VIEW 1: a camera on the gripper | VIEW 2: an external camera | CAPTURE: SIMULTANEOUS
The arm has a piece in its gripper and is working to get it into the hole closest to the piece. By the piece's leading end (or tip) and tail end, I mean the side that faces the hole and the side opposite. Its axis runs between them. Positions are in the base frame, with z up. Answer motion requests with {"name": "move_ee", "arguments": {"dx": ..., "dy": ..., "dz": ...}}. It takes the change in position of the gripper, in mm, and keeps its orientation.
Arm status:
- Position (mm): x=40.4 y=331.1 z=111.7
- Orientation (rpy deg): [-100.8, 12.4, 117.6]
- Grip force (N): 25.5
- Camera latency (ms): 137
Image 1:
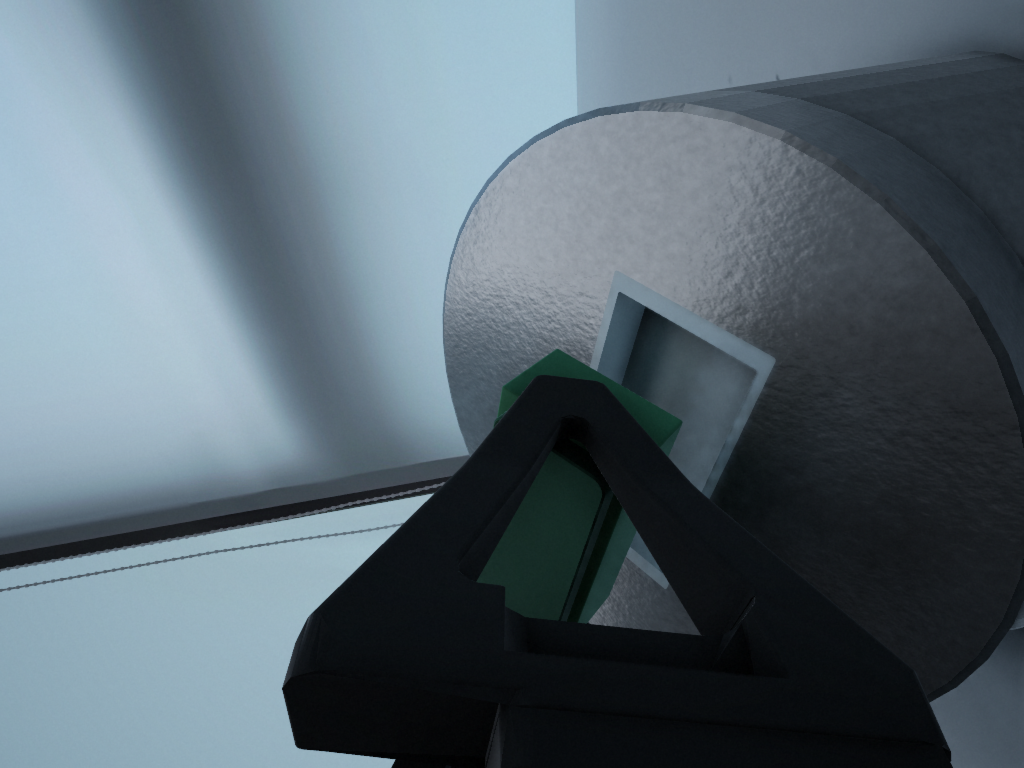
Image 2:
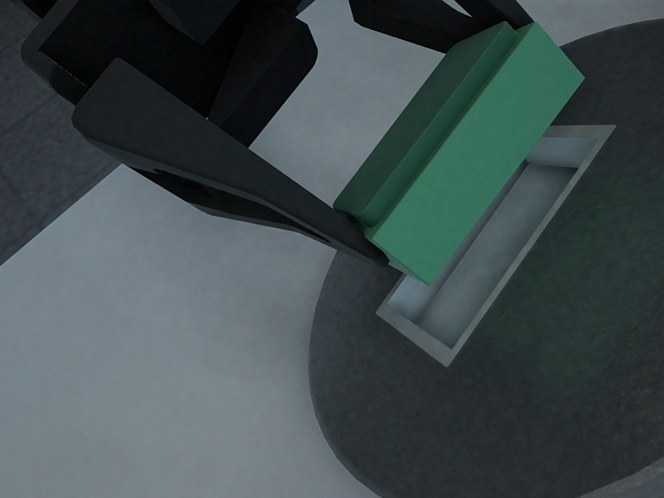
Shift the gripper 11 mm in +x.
{"name": "move_ee", "arguments": {"dx": 11.0, "dy": 0.0, "dz": 0.0}}
